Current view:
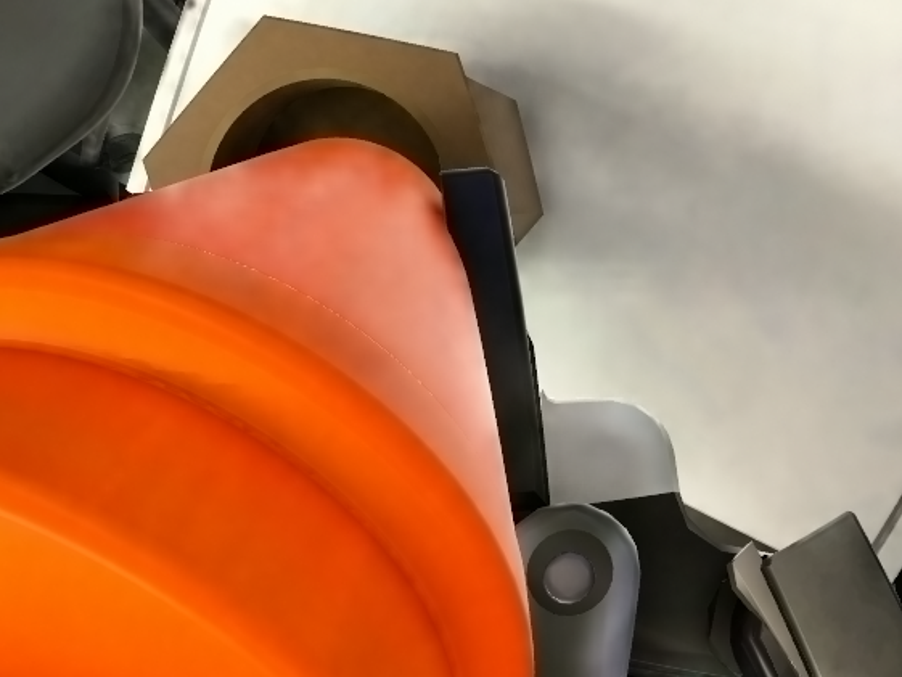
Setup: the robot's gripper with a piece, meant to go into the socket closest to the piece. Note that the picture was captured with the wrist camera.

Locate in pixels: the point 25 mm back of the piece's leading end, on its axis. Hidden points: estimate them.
(314, 302)
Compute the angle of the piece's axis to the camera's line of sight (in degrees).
13°
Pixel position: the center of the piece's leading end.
(339, 258)
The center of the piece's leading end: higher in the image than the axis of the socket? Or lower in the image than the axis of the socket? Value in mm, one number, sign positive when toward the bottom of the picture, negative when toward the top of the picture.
7.4
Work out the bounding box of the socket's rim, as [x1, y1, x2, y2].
[207, 78, 447, 320]
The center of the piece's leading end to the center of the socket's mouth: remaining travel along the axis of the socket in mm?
Can't tell exactly when looking along the axis: probably 3 to 16 mm. A side view would help.
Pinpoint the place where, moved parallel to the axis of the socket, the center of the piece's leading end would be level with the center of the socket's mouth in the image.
(344, 250)
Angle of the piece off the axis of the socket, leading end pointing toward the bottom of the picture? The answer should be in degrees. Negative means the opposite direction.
-1
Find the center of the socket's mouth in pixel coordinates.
(324, 201)
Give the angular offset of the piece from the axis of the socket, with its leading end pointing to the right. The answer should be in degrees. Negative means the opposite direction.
0
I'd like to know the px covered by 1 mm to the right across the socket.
6.5
